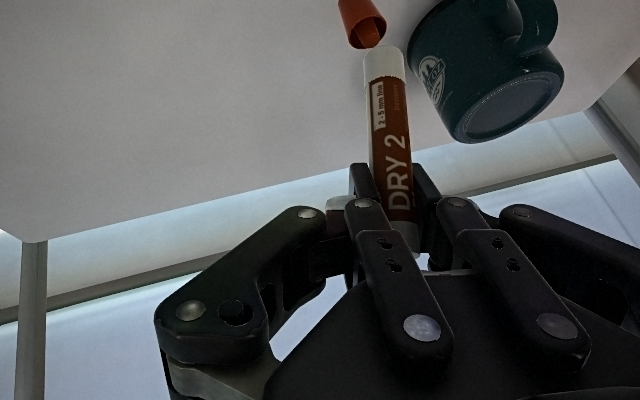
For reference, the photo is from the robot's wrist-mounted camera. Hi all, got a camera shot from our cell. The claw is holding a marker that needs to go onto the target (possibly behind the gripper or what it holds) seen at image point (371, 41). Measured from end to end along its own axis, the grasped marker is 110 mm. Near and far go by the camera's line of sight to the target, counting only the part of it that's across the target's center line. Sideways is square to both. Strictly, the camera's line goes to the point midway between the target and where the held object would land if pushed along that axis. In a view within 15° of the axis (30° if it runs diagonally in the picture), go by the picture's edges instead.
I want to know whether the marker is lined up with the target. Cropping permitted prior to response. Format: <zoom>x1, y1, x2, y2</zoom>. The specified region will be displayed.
<zoom>350, 0, 470, 120</zoom>
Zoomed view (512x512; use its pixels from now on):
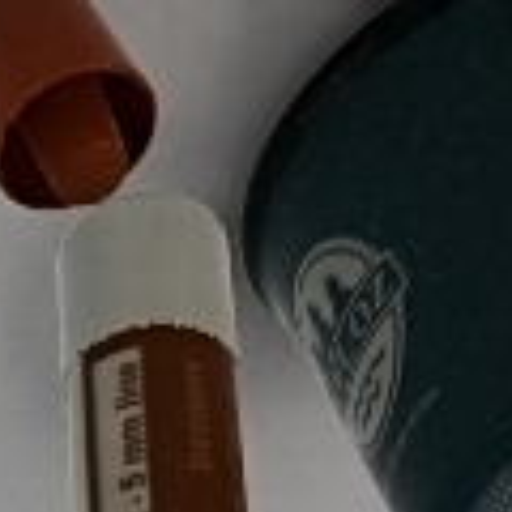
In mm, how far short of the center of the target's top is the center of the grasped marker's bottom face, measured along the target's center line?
10.5 mm
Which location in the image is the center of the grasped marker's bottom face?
[141, 249]
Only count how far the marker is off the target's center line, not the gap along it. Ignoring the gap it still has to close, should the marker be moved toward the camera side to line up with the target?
Yes
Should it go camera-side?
Yes.
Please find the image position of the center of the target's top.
[92, 176]
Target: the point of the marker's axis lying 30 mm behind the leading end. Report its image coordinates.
[159, 490]
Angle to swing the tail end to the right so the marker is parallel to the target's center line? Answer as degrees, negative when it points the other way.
+17
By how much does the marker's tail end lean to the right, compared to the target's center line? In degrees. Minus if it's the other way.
-17
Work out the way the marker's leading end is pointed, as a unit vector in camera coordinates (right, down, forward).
[0.00, -0.93, 0.38]
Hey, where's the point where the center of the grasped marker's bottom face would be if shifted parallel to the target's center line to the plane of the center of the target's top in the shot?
[107, 180]
